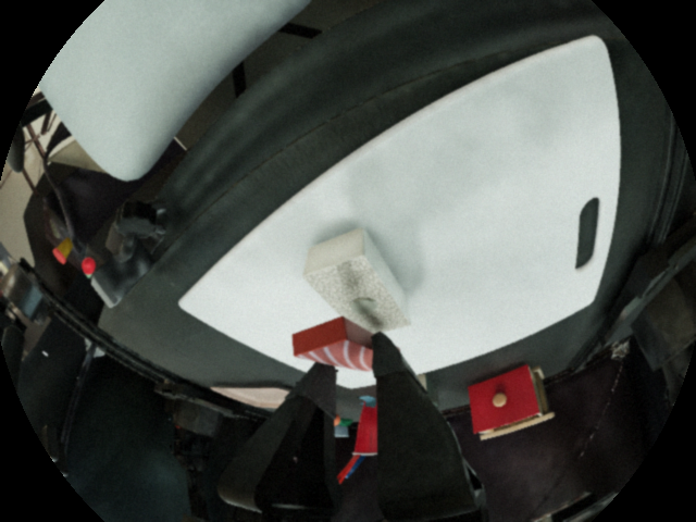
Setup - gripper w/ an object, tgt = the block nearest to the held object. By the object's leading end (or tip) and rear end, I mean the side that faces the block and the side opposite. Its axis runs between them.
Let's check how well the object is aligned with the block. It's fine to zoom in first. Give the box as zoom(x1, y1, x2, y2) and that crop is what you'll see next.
zoom(240, 220, 430, 410)
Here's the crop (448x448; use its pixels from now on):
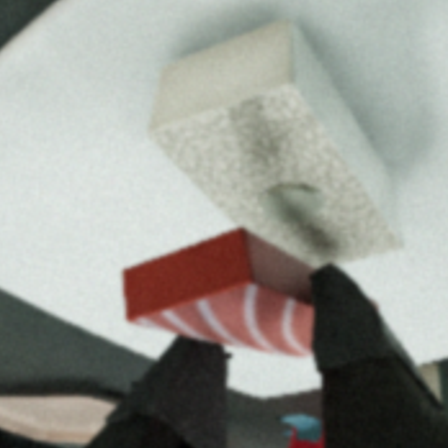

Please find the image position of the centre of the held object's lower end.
[275, 291]

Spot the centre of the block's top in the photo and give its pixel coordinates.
[291, 207]

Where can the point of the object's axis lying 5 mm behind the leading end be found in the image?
[280, 312]

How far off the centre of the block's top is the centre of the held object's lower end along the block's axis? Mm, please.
21.5 mm

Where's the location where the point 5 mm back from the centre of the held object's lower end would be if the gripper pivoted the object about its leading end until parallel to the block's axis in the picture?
[275, 312]

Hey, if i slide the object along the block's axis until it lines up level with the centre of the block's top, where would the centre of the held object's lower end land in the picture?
[276, 209]

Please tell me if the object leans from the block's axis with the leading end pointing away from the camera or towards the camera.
Towards

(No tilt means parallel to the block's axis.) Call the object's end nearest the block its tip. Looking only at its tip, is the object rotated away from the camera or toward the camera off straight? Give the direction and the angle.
Toward the camera, 9°

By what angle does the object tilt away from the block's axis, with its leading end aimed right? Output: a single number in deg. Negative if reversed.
-12

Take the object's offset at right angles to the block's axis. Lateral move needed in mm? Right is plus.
3.7 mm

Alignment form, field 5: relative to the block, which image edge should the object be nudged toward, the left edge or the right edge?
Right edge
